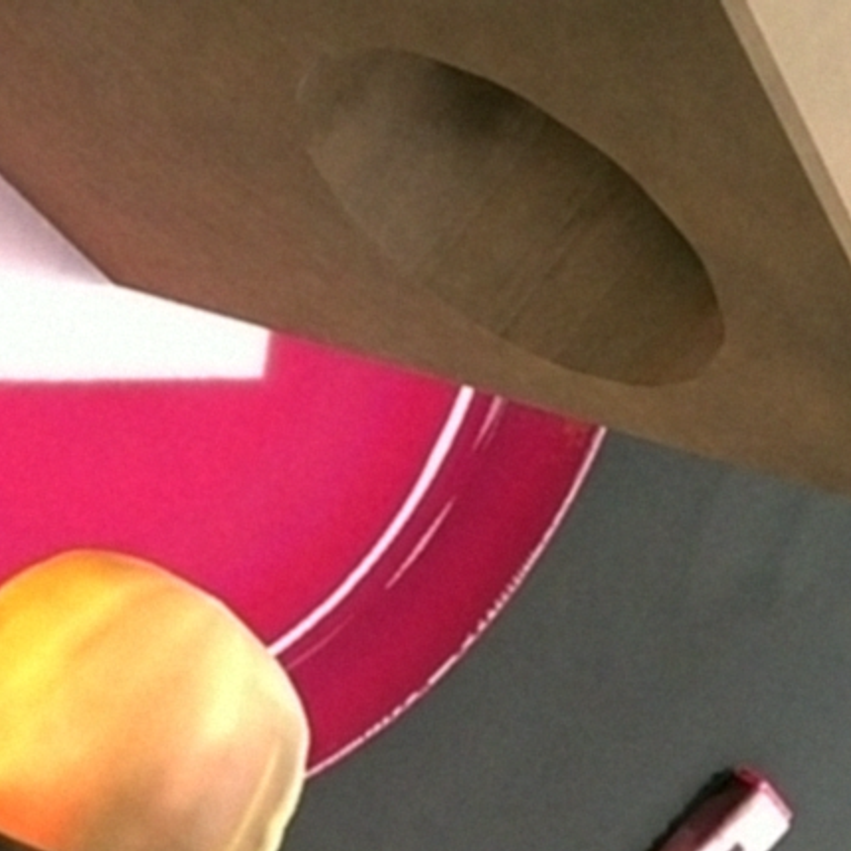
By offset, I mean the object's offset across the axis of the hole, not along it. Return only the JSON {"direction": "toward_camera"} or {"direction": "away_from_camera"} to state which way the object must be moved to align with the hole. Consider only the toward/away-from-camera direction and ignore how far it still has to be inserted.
{"direction": "toward_camera"}
